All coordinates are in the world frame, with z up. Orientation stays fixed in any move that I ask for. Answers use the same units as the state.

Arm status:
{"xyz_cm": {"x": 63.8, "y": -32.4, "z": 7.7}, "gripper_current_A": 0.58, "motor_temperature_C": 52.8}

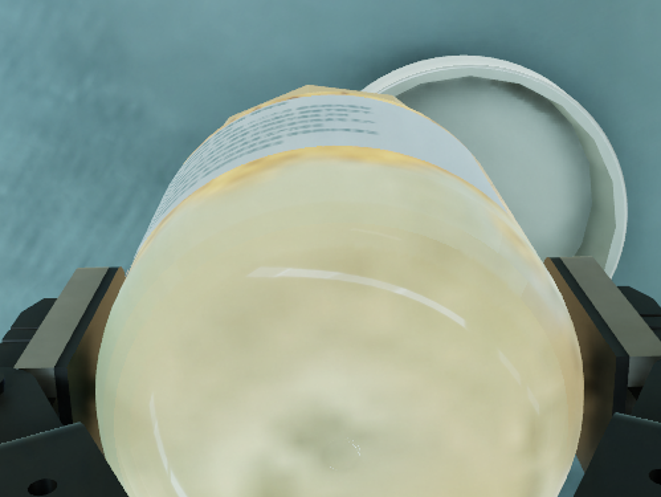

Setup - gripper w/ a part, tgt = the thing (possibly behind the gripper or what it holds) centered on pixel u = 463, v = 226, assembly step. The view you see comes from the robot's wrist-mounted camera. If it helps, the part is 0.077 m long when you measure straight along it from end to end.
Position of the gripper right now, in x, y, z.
{"x": 63.8, "y": -32.4, "z": 7.7}
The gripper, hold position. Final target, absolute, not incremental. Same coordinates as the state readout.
{"x": 63.8, "y": -32.4, "z": 7.7}
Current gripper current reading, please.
0.58 A
